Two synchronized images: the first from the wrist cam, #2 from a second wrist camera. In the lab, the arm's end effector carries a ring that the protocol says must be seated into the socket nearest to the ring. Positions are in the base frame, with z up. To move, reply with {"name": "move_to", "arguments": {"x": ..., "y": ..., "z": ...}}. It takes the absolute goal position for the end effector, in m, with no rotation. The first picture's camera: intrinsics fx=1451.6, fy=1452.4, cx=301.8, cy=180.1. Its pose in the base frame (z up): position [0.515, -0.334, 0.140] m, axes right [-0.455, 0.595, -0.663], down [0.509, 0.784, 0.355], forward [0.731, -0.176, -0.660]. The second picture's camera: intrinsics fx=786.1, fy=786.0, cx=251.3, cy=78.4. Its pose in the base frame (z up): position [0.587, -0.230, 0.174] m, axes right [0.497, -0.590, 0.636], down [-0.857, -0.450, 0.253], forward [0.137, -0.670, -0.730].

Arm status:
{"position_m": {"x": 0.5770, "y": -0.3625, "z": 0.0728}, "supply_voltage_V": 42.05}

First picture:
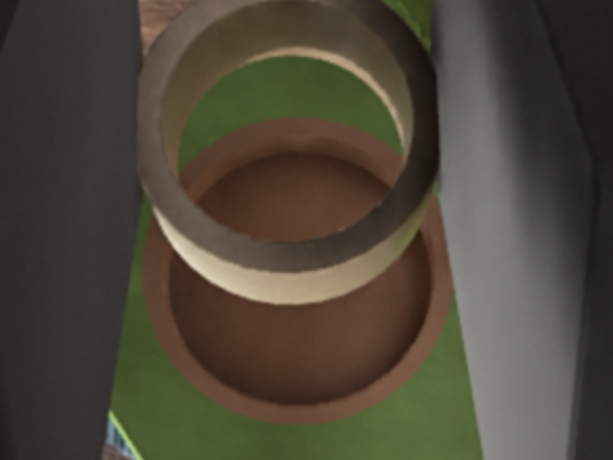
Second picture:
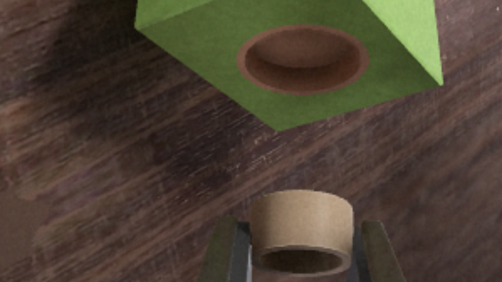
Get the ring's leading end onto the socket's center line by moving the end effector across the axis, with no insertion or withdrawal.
{"name": "move_to", "arguments": {"x": 0.5777, "y": -0.3614, "z": 0.0739}}
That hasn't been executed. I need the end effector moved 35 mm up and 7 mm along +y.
{"name": "move_to", "arguments": {"x": 0.5770, "y": -0.3555, "z": 0.1078}}
